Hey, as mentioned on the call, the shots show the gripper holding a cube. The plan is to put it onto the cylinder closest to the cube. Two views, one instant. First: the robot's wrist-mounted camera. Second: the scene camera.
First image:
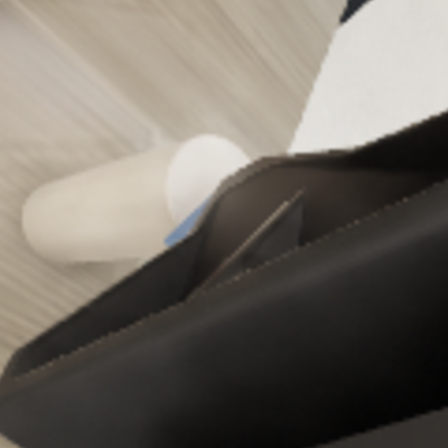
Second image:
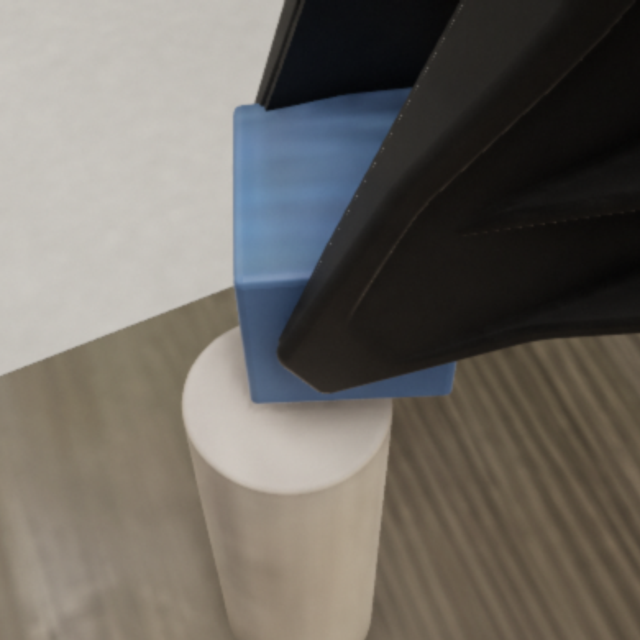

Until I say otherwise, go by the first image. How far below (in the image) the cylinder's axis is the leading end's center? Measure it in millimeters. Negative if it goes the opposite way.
15.2
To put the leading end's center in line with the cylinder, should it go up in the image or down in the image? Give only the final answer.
Up
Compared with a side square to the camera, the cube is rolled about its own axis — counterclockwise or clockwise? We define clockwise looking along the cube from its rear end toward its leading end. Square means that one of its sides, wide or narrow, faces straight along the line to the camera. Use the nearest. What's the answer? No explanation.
Counterclockwise
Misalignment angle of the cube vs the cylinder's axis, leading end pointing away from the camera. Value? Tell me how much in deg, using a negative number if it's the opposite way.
-1
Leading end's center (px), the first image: (230, 254)
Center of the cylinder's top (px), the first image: (219, 193)
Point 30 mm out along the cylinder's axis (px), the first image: (308, 176)
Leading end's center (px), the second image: (343, 313)
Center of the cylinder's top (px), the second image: (284, 398)
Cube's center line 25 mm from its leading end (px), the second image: (343, 201)
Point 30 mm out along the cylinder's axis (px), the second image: (276, 275)
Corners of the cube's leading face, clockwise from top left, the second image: (248, 239), (432, 225), (453, 397), (250, 406)
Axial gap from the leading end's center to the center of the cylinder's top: 2.6 mm
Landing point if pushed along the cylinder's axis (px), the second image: (343, 323)
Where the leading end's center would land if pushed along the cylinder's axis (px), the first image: (223, 254)
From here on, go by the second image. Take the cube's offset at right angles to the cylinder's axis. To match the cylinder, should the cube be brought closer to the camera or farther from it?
Closer
